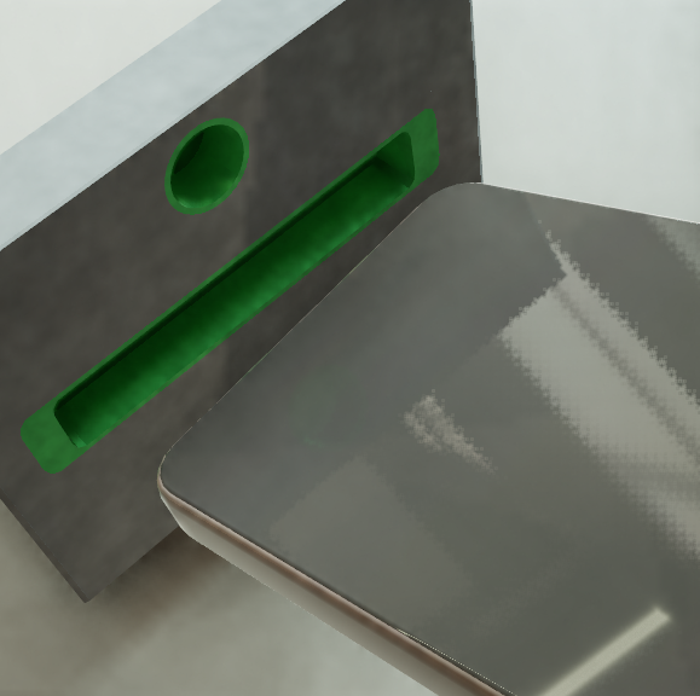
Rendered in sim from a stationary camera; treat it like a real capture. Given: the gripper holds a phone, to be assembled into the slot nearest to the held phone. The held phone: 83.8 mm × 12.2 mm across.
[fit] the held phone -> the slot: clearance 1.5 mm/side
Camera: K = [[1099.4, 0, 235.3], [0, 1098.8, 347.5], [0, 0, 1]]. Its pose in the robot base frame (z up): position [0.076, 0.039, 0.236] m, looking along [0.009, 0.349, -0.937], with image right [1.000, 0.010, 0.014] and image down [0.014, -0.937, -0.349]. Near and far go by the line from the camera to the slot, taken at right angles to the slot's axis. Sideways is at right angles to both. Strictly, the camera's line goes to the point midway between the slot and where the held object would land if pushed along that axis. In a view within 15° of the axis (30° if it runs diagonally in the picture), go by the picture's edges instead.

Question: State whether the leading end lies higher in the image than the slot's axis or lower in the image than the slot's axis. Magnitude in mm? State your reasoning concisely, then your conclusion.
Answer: Leading end at x=312, y=337, slot at x=247, y=285
Gap along the axis ≈ 18.4 mm
Pushed straight in, it lands at x=248, y=285
Its miss has a component of 0.8 px toward the top of the picture
Scale that way ≈ 5.33 px/mm
Offset = 0.8 / 5.33 = 0.2 mm
Answer: higher, 0.2 mm
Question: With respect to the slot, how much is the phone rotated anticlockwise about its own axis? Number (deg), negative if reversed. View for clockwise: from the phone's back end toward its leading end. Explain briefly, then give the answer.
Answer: Across its leading end, its midline runs from x=164, y=483 to x=442, y=209
Matched to the slot, that would run from x=167, y=487 to x=441, y=206
So it's rolled about 1° clockwise
Answer: -1
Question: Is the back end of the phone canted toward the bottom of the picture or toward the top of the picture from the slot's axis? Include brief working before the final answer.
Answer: Leading end at x=312, y=337
50 mm back along its center line: x=547, y=423
If it were straight, that would be at x=529, y=511
The difference has a component of 78.2 px toward the top of the picture
At about 6.76 px/mm, that's 78.2 / 6.76 = 11.6 mm
Its back end leans asin(11.6 / 50) = 13° that way, so its leading end points toward the bottom of the picture
Answer: up
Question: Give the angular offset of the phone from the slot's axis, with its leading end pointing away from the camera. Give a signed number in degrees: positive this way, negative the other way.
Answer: 13
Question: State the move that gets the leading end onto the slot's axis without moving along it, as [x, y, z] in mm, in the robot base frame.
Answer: [-0.2, -0.1, 0.1]
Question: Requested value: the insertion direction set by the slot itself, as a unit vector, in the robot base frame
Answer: [-0.62, 0.70, -0.36]
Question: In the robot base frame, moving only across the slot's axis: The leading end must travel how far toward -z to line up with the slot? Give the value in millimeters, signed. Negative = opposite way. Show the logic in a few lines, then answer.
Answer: Move toward the bottom of the picture ≈ 0.2 mm, along [-0.62, -0.72, -0.33]
Move further from the camera ≈ -0.2 mm, along [0.49, -0.02, -0.87]
z: 0.2 × -0.33 + -0.2 × -0.87 = 0.1 mm
Answer: -0.1
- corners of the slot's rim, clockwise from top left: x=48, y=407, x=409, y=126, x=416, y=182, x=78, y=452
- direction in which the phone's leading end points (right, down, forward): [-0.63, -0.26, 0.74]
